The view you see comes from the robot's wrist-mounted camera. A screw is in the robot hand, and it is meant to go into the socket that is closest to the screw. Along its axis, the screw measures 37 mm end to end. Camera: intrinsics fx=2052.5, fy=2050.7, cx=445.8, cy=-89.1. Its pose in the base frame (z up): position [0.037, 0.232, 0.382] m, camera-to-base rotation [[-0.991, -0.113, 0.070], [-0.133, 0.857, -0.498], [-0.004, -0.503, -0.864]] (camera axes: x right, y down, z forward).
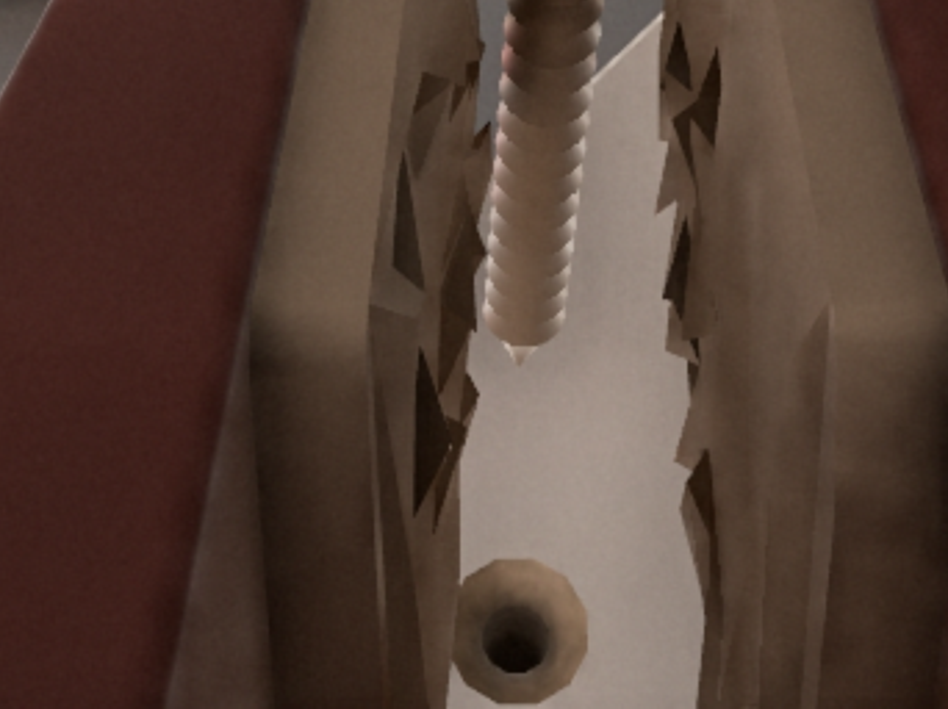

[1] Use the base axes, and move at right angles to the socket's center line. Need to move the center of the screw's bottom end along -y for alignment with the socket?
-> no

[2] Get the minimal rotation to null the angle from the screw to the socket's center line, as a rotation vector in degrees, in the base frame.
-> [-12, 0, 0]

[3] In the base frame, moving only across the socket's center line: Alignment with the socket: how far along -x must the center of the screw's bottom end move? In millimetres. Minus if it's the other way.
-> 1.4

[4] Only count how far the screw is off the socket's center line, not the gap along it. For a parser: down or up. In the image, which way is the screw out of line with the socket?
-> up

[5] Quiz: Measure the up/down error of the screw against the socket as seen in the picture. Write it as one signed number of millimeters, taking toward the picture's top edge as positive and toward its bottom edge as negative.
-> +7.2 mm

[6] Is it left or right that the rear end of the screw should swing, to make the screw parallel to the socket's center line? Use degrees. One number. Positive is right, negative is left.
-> -1.6

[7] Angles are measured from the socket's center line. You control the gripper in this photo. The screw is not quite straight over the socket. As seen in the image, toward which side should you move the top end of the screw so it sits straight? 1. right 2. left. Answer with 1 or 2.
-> 2

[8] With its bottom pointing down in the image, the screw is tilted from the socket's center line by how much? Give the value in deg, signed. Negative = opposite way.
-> 12.1

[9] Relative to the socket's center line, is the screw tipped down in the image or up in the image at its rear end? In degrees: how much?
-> up, 12.1°

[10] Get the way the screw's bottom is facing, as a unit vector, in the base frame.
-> [0.00, 0.21, -0.98]

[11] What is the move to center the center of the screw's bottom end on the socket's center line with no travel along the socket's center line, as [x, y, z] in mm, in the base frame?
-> [-1.4, 7.1, 0.0]
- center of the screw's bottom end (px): (518, 367)
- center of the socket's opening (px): (516, 630)
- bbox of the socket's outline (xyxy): [457, 569, 576, 693]
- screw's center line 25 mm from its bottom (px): (552, 24)
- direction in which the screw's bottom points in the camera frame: [-0.02, 0.67, 0.74]
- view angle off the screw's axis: 29.9°

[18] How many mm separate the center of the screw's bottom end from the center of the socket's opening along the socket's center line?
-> Hard to tell when looking along the axis: about 19 to 32 mm. A side view would help.
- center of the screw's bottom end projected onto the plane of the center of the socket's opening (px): (507, 494)
